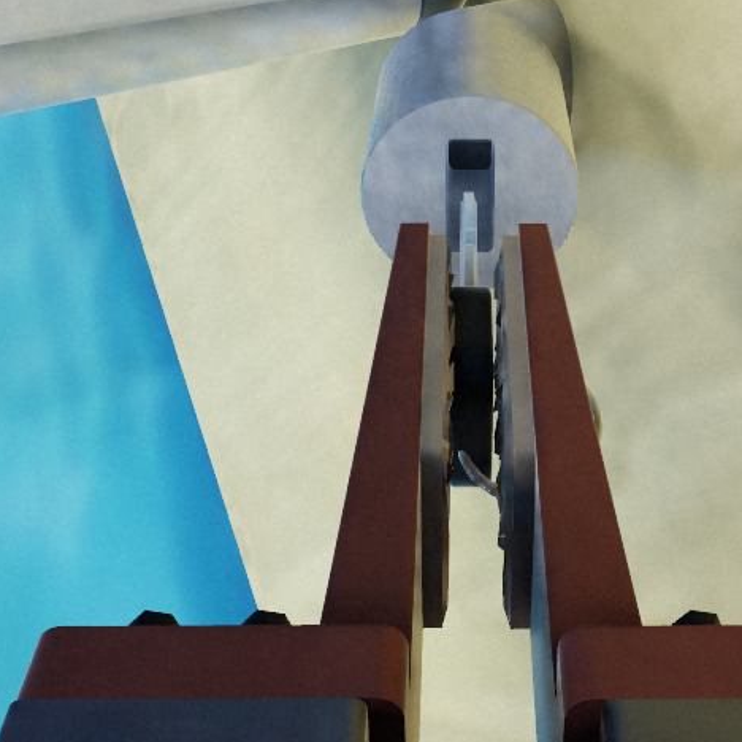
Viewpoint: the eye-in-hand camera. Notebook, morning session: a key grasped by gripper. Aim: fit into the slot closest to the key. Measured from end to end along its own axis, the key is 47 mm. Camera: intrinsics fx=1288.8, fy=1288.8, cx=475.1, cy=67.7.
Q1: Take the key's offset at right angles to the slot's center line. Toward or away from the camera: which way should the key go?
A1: Away from the camera
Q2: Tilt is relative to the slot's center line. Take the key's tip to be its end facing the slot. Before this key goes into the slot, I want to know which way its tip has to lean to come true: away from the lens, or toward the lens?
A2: Away from the lens
